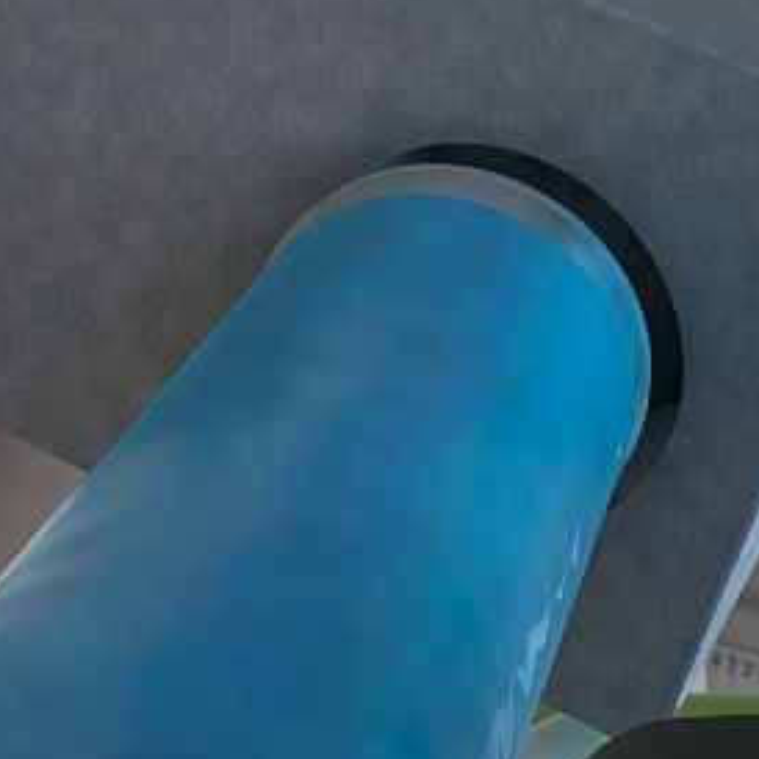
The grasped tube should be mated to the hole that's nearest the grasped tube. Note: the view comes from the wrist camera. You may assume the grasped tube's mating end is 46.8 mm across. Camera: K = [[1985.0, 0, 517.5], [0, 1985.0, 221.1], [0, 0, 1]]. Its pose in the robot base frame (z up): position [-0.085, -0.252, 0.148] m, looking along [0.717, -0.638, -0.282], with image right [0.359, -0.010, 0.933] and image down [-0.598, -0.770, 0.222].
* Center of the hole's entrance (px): [480, 346]
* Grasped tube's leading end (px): [454, 348]
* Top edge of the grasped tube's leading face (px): [449, 160]
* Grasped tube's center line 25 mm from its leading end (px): [396, 448]
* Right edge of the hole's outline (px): [683, 373]
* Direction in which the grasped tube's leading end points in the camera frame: [0.21, -0.36, 0.91]
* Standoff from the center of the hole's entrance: 2.9 mm
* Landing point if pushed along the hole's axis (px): [464, 339]
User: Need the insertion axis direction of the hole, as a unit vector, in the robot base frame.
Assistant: [0.94, -0.35, 0.00]
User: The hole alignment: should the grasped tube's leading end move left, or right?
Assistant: Right
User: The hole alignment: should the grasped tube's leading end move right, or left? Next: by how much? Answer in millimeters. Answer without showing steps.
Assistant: 2.1 mm right
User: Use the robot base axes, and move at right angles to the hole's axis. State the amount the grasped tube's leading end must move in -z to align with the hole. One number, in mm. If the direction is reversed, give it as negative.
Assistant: -2.1
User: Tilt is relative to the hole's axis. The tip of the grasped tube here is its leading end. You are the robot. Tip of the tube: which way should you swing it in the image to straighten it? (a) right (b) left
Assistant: a
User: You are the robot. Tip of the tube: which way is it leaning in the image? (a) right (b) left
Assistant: b
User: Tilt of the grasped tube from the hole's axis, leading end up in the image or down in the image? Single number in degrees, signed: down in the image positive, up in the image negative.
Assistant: -4
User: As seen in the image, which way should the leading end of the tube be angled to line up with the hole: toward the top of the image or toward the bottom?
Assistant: bottom
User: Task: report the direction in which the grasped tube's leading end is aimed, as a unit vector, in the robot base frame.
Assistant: [0.94, -0.30, -0.14]
